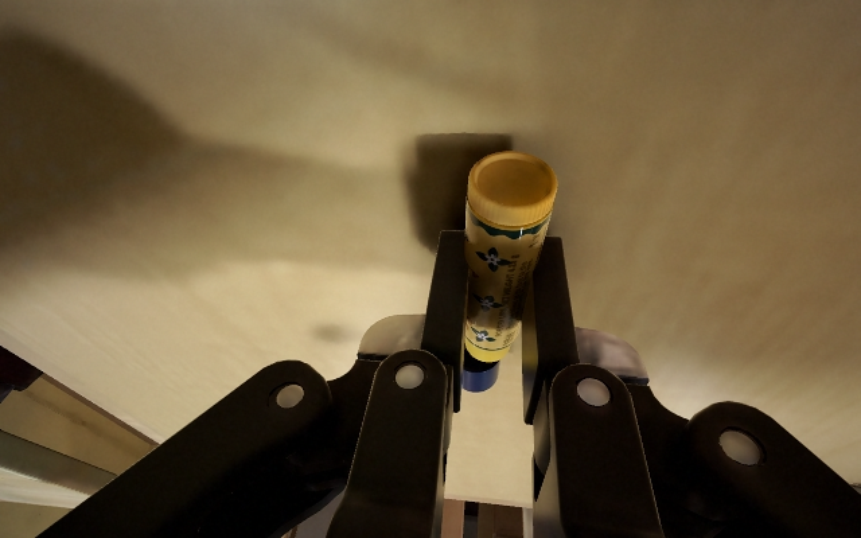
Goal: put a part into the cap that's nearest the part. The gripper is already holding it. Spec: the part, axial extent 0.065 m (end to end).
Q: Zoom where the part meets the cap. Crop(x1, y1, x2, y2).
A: crop(390, 220, 610, 440)
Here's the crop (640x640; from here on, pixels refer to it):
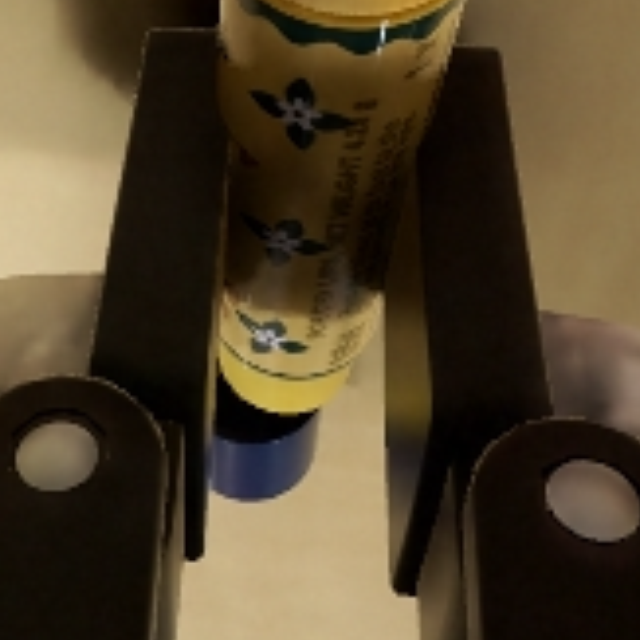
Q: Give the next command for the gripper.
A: Tilt the part's back end 2° left and 5° to the far side, pivoting on its leading end. Move the part 3.4 mm left. Then push it straight in.
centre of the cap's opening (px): (249, 376)
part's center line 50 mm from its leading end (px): (332, 39)
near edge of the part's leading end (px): (281, 419)
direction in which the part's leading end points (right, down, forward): [0.04, 0.59, 0.80]
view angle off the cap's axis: 30°
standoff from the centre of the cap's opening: 4.3 mm
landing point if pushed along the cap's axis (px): (282, 380)
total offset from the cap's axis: 3.5 mm
